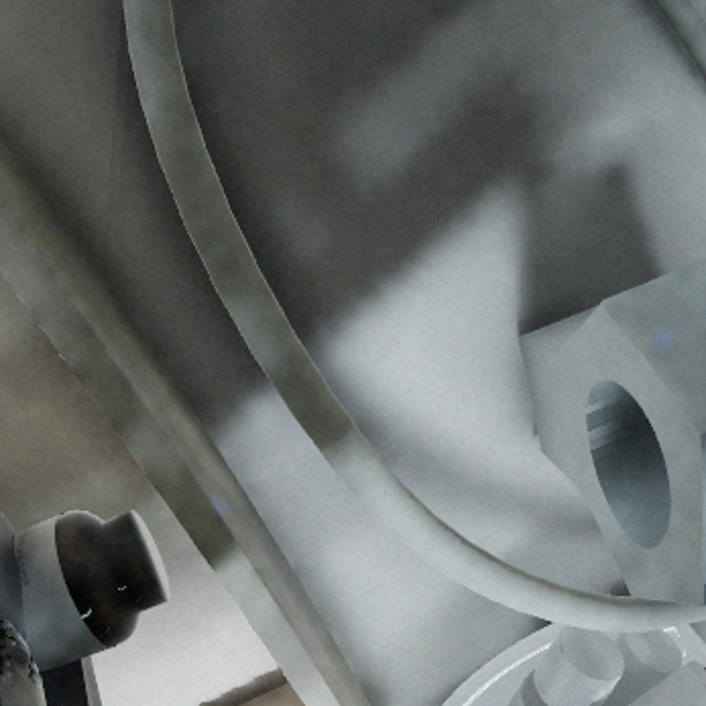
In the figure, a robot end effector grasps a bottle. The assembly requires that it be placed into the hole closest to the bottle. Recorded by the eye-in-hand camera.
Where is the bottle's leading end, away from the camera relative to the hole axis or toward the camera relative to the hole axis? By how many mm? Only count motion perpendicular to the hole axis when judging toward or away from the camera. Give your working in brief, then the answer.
Leading end at (150, 555), hole at (625, 464)
Gap along the axis ≈ 76.0 mm
Pushed straight in, it lands at (594, 399)
Its miss has a component of 9.4 px away from the camera
Scale that way ≈ 2.58 px/mm
Offset = 9.4 / 2.58 = 3.6 mm
So: 3.6 mm away
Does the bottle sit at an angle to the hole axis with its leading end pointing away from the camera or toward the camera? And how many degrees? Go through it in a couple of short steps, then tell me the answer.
Leading end at (150, 555)
20 mm back along its center line: (42, 598)
If it were straight, that would be at (43, 584)
The difference has a component of 5.1 px toward the camera
At about 2.72 px/mm, that's 5.1 / 2.72 = 1.9 mm
Its back end leans asin(1.9 / 20) = 5° that way, so its leading end points away from the camera
So: 5° away
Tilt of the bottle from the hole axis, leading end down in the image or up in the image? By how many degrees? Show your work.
Leading end at (150, 555)
20 mm back along its center line: (42, 598)
If it were straight, that would be at (43, 584)
The difference has a component of 13.0 px down in the image
At about 5.78 px/mm, that's 13.0 / 5.78 = 2.2 mm
Its back end leans asin(2.2 / 20) = 6° that way, so its leading end points up in the image
So: 6° up
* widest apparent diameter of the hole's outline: 176 px
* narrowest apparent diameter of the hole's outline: 69 px
